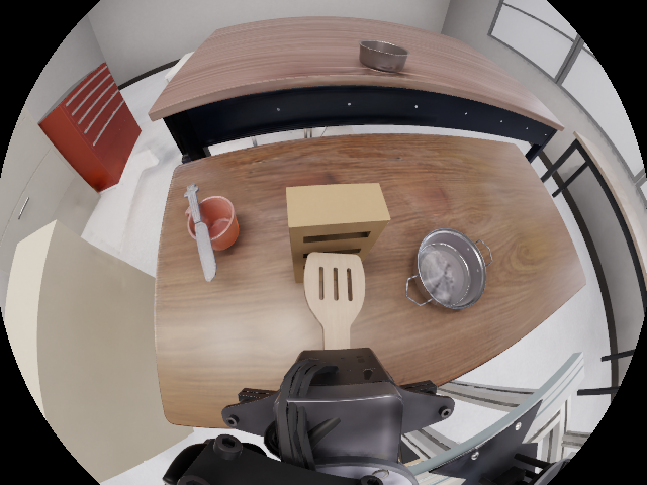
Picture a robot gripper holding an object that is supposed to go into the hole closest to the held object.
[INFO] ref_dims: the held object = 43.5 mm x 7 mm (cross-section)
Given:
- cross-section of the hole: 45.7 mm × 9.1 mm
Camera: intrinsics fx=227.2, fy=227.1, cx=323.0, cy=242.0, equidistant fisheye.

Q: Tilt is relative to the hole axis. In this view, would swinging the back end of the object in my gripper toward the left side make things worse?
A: Yes
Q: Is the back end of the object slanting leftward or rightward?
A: It slants leftward.
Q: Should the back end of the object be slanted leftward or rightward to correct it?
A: It should be slanted rightward.
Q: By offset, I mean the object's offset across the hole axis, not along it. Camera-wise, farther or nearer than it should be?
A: Nearer
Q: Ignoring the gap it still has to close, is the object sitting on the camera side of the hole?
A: Yes
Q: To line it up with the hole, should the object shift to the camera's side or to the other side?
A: the other side
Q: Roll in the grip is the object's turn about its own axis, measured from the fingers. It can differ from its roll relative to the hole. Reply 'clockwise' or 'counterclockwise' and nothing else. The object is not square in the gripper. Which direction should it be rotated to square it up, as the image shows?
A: counterclockwise
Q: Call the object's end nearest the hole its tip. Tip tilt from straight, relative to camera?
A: 3° away from the camera.
